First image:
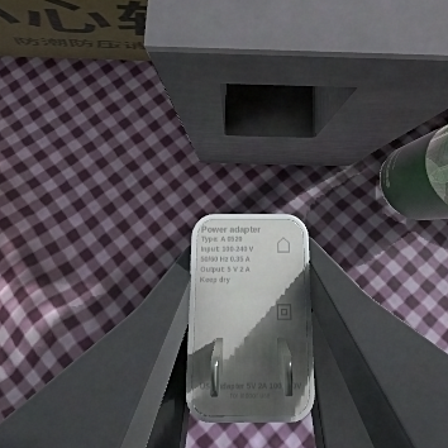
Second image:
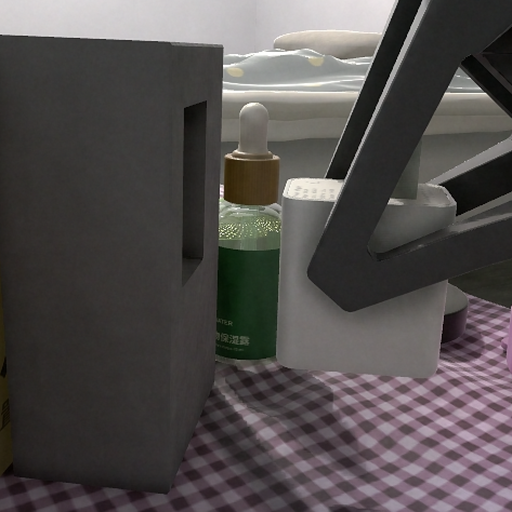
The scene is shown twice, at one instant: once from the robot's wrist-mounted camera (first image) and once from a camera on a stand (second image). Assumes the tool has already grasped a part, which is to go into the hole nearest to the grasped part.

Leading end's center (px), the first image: [248, 218]
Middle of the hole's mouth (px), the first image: [277, 116]
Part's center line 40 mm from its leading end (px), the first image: [248, 383]
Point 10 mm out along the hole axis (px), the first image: [277, 156]
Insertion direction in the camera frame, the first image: [0.02, -0.96, 0.26]
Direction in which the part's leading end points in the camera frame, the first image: [0.00, -0.96, 0.28]
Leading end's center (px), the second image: [281, 270]
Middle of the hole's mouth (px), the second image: [194, 191]
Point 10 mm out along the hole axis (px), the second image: [232, 193]
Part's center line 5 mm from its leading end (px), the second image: [300, 271]
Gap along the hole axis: 24 mm
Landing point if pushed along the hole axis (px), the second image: [188, 262]
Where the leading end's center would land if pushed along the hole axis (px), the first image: [250, 132]

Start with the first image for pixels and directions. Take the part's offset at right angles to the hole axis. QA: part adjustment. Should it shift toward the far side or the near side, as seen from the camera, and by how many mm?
Near side, 17 mm

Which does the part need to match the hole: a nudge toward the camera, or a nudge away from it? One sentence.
It needs a nudge toward the camera.

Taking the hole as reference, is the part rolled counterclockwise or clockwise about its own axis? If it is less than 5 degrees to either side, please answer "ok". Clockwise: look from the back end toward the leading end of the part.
ok

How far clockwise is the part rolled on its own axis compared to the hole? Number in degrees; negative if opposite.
-1

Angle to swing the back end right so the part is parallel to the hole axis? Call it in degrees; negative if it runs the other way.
-1

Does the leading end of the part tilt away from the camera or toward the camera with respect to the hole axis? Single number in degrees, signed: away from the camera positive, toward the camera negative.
1
